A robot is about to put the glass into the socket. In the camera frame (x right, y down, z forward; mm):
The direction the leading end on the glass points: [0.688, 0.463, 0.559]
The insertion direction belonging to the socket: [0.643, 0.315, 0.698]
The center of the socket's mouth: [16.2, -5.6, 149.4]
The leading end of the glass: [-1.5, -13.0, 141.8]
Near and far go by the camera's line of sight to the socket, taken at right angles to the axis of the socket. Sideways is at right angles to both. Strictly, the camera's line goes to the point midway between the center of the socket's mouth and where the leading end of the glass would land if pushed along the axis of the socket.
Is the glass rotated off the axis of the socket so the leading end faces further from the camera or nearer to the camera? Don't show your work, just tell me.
nearer
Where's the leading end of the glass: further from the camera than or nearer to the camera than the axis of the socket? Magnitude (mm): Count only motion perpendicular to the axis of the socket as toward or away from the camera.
7.7 mm further
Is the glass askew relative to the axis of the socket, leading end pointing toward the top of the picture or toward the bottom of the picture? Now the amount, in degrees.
5.3° down
